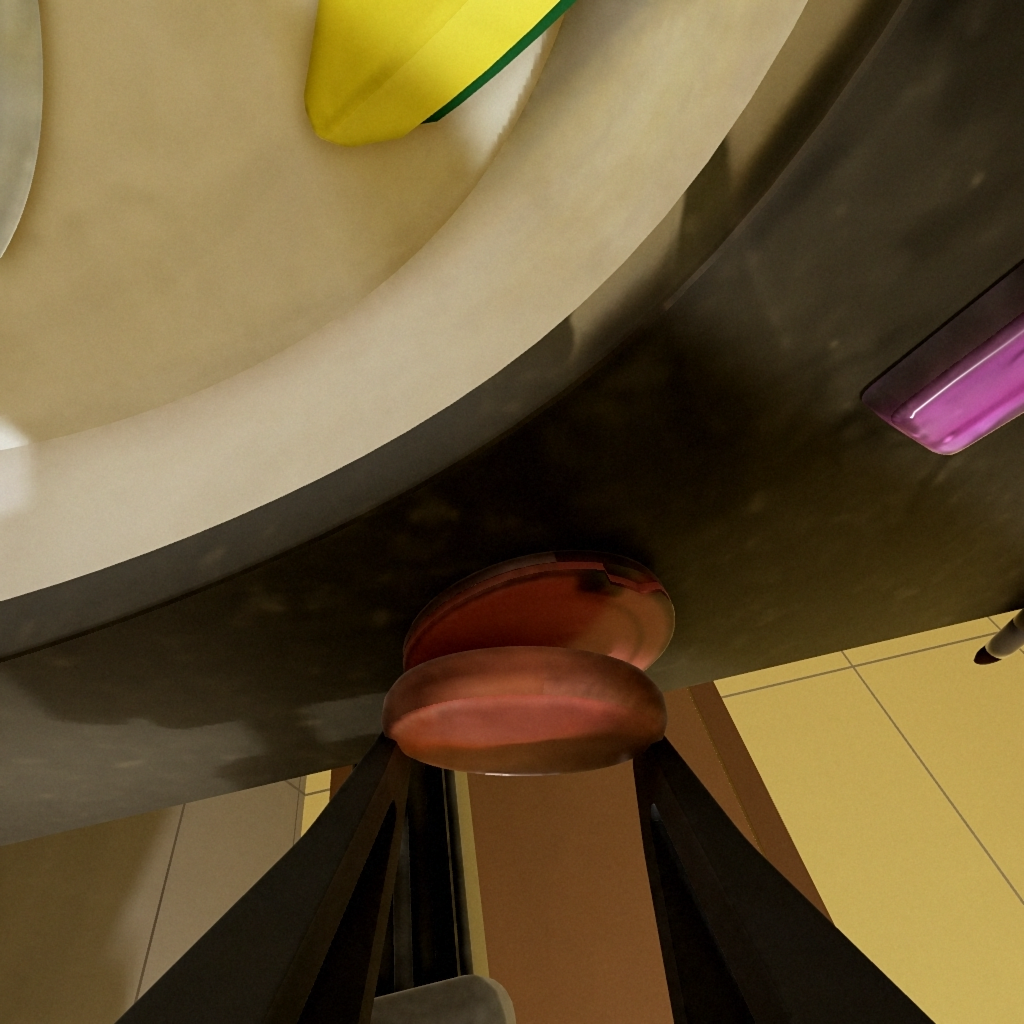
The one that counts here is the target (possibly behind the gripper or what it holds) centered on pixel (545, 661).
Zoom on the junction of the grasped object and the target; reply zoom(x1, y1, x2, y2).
zoom(230, 330, 770, 870)
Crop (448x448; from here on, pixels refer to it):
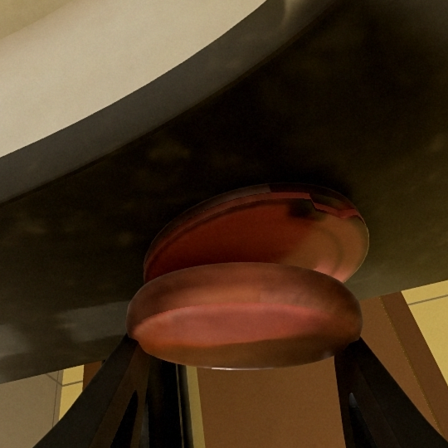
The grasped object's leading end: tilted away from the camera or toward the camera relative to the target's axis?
Toward
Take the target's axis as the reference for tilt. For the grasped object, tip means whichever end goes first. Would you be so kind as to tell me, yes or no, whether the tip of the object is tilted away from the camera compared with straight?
No
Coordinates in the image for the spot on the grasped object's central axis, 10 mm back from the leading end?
(242, 341)
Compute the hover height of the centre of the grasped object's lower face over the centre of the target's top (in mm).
8.7
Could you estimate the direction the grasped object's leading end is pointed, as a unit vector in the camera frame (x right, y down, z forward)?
[0.01, -0.77, 0.64]
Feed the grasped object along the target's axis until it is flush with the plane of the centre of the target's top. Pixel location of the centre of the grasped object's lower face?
(236, 271)
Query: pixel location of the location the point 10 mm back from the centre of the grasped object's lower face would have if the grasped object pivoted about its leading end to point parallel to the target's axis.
(250, 339)
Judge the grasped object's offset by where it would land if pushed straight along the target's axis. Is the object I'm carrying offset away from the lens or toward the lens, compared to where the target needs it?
It's offset toward the lens.
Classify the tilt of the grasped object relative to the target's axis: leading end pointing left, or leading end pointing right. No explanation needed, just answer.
Right
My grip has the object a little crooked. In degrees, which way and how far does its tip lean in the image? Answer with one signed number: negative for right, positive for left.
-12°
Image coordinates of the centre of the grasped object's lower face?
(242, 301)
